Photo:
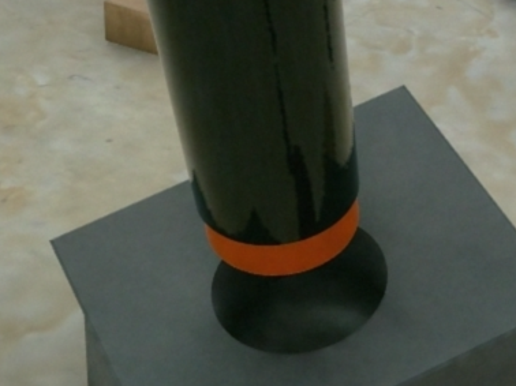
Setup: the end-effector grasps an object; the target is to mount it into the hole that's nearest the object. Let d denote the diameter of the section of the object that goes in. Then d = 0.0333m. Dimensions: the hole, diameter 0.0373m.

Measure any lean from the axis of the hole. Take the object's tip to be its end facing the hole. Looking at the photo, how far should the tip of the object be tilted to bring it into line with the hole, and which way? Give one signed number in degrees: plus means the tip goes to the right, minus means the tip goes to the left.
4°

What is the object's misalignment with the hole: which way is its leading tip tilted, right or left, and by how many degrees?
Left, 4 degrees

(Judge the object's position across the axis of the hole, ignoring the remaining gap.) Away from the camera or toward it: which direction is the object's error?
Away from the camera.

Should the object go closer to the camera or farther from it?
Closer

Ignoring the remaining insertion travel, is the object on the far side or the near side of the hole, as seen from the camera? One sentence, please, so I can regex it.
It is on the far side.

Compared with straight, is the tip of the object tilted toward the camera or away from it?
The tip is tilted 4° toward the camera.
